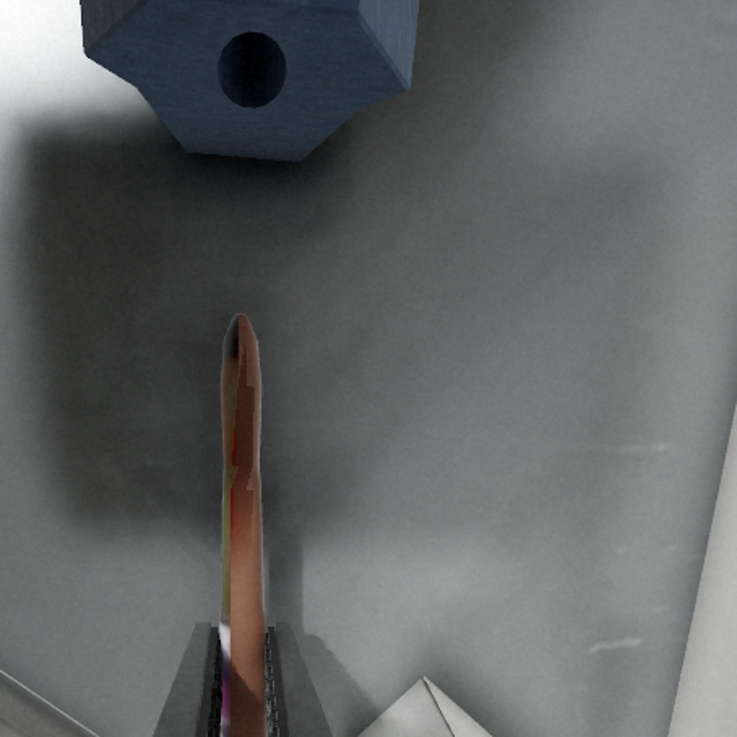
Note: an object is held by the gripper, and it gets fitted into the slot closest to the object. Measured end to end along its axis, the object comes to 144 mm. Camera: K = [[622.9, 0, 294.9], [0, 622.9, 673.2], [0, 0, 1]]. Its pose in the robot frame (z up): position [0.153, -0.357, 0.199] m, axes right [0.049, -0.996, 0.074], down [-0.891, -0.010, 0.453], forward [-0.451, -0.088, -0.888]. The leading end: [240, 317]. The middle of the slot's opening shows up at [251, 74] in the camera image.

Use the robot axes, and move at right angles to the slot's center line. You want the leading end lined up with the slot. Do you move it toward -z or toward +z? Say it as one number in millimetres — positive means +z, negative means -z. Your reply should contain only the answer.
+11.6
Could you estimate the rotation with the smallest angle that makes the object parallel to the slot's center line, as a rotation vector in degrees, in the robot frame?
[0, -4, -1]
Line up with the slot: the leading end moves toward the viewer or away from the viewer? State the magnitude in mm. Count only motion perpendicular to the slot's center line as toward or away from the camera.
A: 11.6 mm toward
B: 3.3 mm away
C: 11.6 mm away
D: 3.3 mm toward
A
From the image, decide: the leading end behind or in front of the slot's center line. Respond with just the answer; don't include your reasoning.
behind
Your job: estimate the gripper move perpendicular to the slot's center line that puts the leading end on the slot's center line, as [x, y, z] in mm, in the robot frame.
[0.0, -1.9, 11.6]
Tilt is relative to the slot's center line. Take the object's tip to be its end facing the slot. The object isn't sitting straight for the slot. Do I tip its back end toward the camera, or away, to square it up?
Away
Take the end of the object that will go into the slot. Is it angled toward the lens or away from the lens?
Away from the lens
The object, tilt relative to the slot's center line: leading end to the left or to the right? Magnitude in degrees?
left, 1°
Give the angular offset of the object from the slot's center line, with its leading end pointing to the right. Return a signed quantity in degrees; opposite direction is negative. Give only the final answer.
-1
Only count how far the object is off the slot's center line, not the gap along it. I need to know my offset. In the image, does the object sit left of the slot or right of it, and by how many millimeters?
Left of it, 1.9 mm
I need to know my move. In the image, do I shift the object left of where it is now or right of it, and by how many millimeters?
Right of it, 1.9 mm
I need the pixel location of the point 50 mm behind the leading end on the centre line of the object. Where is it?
[242, 535]
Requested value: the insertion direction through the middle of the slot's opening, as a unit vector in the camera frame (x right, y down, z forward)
[0.05, -0.89, -0.45]
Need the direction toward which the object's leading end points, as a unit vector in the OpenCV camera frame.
[0.02, -0.92, -0.40]
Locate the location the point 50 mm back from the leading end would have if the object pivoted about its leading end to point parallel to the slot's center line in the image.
[238, 532]
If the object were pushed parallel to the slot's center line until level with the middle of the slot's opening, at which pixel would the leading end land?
[241, 96]
